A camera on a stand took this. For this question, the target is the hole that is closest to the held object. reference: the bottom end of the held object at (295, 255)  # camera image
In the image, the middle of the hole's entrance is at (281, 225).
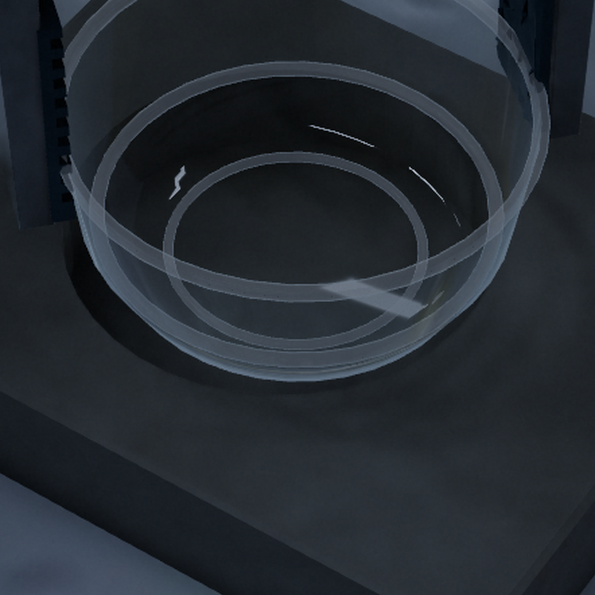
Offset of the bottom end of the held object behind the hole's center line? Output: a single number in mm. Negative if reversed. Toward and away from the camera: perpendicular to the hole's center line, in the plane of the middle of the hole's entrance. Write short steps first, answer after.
Lower end at (295, 255), hole at (281, 225)
Gap along the axis ≈ 2.3 mm
Pushed straight in, it lands at (295, 263)
Its miss has a component of 38.8 px toward the viewer
Scale that way ≈ 4.27 px/mm
Offset = 38.8 / 4.27 = 9.1 mm
=> -9.1

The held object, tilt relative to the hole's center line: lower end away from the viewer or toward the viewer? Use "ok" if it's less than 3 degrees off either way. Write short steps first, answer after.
Lower end at (295, 255)
30 mm back along its center line: (298, 132)
If it were straight, that would be at (294, 134)
The difference has a component of 1.5 px away from the viewer
At about 4.35 px/mm, that's 1.5 / 4.35 = 0.3 mm
Its tail end leans asin(0.3 / 30) = 1° that way, so its lower end points toward the viewer
=> ok

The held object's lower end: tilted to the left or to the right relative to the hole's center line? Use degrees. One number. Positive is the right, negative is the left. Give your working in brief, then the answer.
Lower end at (295, 255)
30 mm back along its center line: (298, 132)
If it were straight, that would be at (294, 134)
The difference has a component of 4.0 px to the right
At about 6.03 px/mm, that's 4.0 / 6.03 = 0.7 mm
Its tail end leans asin(0.7 / 30) = 1° that way, so its lower end points to the left
=> -1

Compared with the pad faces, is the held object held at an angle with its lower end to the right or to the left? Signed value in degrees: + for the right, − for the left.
0

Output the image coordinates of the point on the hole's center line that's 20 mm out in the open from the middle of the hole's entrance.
(280, 146)

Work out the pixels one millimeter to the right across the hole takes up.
5.7
